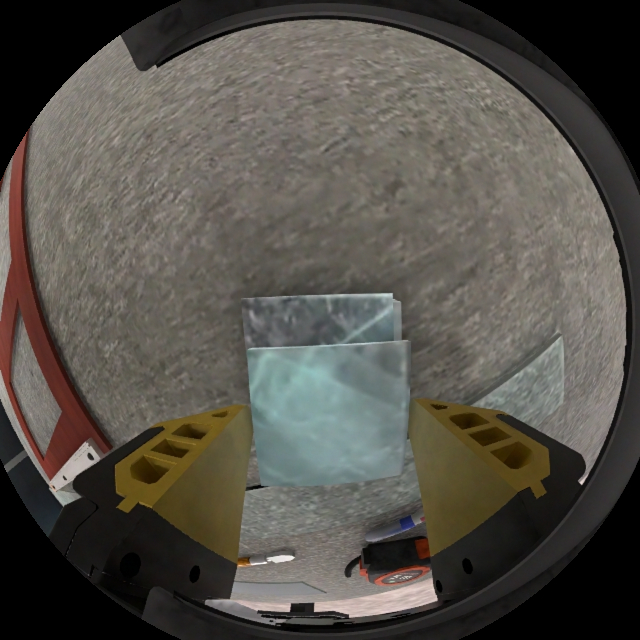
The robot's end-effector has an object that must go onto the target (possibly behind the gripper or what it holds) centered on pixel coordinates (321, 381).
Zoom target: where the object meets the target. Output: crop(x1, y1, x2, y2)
crop(210, 240, 520, 550)
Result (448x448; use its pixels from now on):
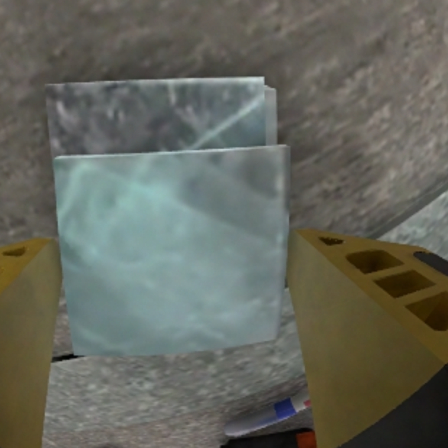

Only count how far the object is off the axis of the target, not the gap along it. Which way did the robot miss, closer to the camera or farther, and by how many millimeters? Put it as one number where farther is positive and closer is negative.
+15.0 mm

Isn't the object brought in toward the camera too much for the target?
No

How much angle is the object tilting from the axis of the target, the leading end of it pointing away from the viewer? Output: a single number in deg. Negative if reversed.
10

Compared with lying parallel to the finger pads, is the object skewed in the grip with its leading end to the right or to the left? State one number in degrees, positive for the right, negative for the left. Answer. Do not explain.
0

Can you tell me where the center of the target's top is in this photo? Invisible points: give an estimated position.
[161, 204]

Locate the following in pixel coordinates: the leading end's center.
[173, 260]

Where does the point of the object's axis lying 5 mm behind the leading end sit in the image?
[174, 268]

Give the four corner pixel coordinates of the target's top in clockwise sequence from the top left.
[42, 84], [272, 74], [260, 293], [73, 296]

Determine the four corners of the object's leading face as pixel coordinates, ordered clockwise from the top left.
[56, 153], [283, 145], [273, 337], [77, 344]

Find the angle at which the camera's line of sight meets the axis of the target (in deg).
25 degrees

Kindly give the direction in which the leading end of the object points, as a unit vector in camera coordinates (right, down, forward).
[0.02, 0.00, 1.00]

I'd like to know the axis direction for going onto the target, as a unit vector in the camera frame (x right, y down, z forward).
[0.03, -0.17, 0.98]

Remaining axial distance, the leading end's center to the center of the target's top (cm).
0.83 cm

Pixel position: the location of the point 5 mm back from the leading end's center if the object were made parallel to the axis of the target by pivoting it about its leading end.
[173, 270]
